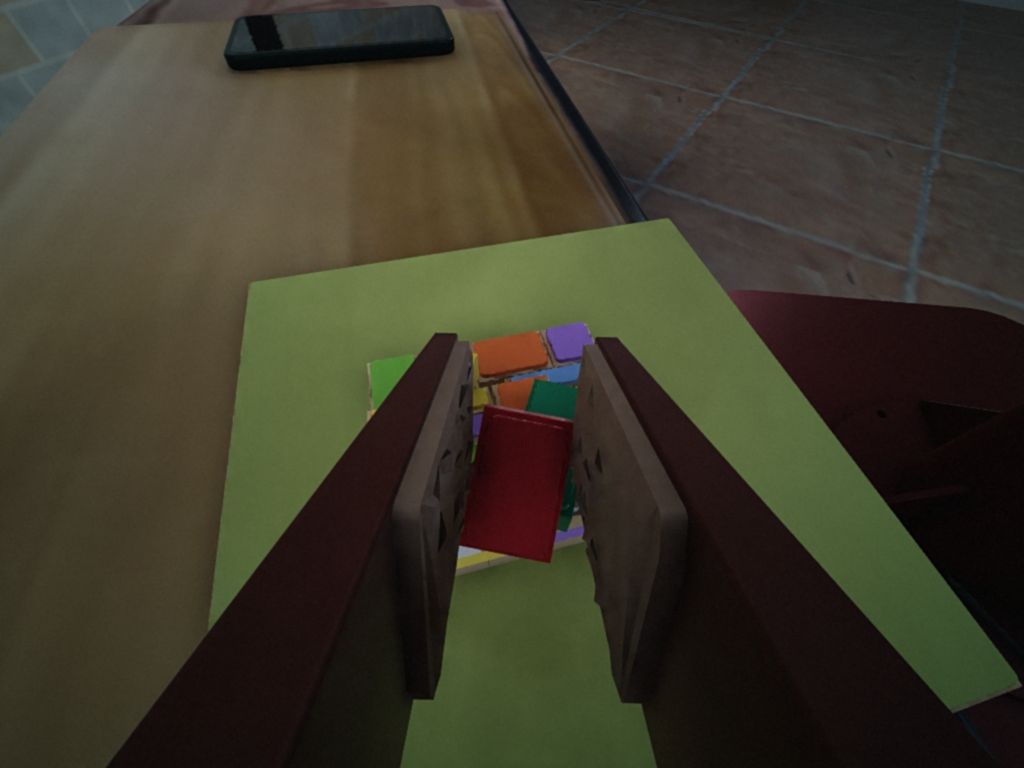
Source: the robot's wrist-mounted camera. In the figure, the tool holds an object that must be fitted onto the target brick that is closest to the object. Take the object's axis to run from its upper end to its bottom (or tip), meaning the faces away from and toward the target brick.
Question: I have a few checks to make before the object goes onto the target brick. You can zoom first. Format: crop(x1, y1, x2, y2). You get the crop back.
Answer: crop(320, 328, 760, 768)
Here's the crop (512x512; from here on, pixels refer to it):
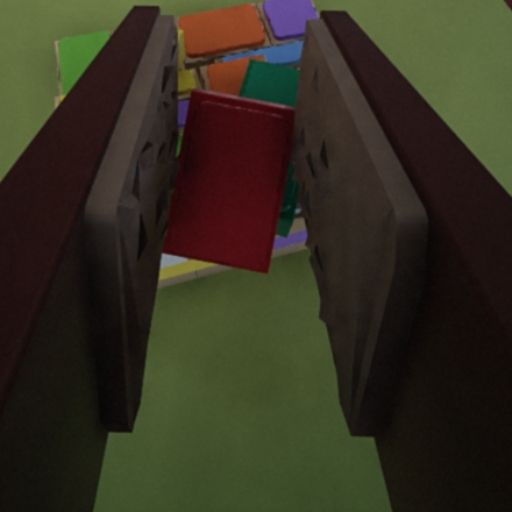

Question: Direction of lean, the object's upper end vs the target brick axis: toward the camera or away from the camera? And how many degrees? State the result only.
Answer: 33.9° toward

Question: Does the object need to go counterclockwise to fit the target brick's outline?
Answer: No

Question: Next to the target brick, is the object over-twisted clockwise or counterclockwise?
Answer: counterclockwise

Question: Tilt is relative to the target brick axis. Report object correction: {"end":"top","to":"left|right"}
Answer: {"end":"top","to":"left"}

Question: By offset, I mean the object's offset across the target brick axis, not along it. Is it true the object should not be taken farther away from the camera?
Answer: No

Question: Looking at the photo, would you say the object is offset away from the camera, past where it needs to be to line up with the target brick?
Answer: No

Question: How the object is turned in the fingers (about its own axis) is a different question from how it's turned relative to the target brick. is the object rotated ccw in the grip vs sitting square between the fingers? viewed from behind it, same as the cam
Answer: no
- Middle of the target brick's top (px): [270, 127]
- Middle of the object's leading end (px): [229, 169]
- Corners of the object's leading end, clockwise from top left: [195, 88], [290, 106], [263, 250], [167, 232]
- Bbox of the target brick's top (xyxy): [213, 57, 319, 211]
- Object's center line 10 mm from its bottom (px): [229, 182]
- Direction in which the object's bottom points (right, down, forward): [0.00, 0.01, 1.00]
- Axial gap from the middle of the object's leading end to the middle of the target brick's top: 8.5 mm
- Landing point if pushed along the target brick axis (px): [228, 188]
